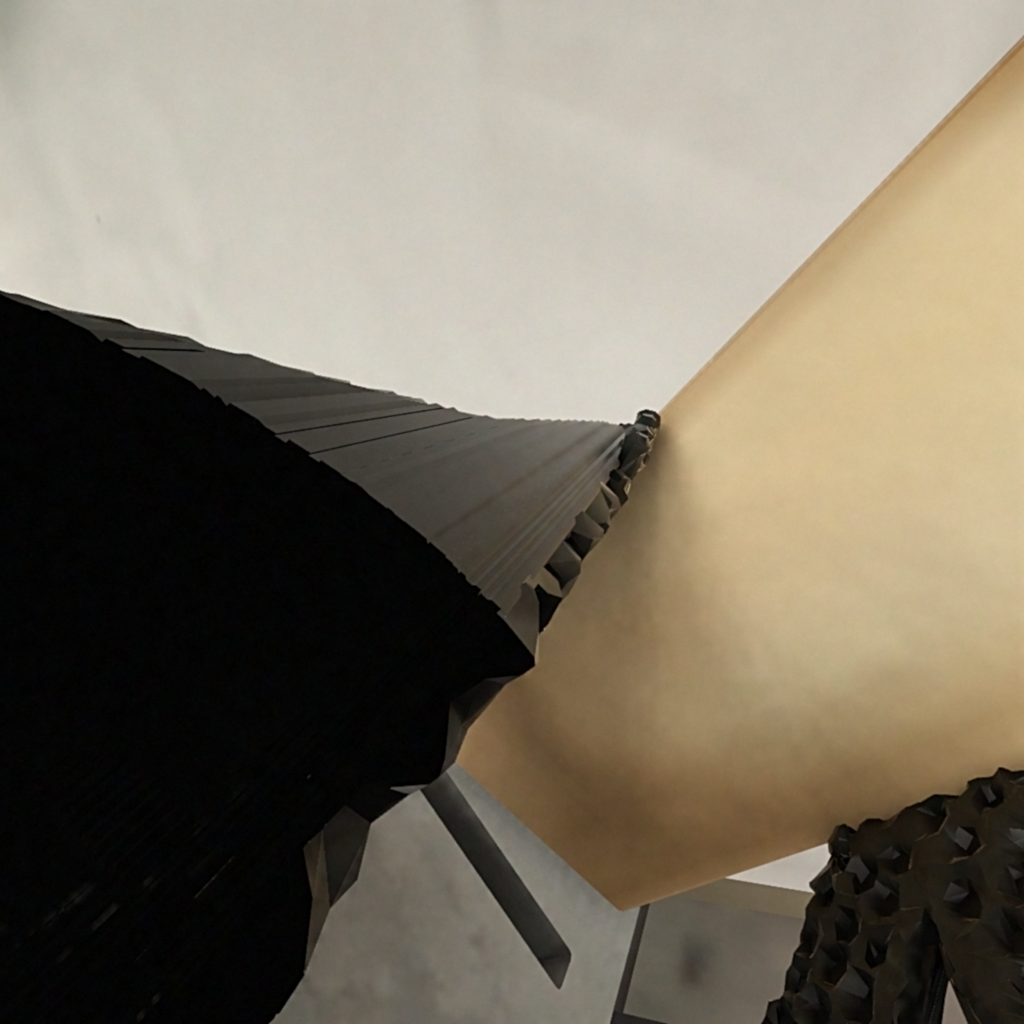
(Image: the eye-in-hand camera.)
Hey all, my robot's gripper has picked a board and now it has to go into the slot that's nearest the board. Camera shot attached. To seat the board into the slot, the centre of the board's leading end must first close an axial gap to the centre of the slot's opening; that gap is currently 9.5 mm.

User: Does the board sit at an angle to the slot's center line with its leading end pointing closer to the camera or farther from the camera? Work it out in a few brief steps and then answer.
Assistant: If it were straight, the board would be seen about 50° from end-on
It's seen about 37° from end-on
Its tail end leans 50 - 37 = 13° closer to the camera, so its leading end points farther from the camera
Answer: farther
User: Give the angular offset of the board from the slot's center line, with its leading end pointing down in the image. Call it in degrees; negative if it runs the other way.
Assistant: 5
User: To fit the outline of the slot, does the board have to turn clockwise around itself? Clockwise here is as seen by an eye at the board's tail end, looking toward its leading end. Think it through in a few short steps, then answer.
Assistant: Across its leading end, its midline runs from [394, 686] to [625, 897]
Matched to the slot, that would run from [404, 675] to [619, 913]
So it's rolled about 7° counterclockwise
Answer: yes
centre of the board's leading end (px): [509, 791]
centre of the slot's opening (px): [478, 845]
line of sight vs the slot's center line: 46°
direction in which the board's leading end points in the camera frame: [-0.53, 0.60, 0.61]
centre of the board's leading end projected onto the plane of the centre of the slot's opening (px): [466, 808]
